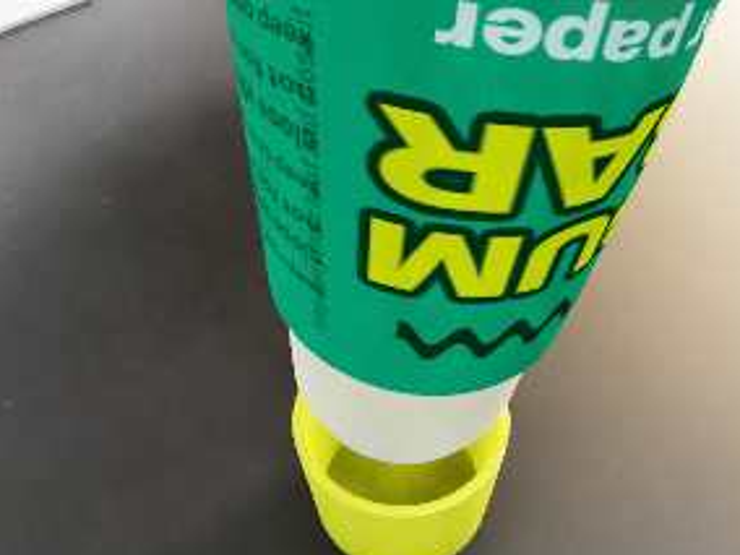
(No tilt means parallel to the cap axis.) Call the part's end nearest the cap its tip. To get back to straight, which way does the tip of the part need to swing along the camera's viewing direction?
Toward the camera

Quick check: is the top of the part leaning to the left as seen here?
No.

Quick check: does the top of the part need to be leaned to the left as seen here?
Yes.

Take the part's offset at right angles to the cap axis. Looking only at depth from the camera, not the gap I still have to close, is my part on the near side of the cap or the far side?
It's on the far side.

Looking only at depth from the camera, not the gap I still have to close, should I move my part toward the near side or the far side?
Toward the near side.
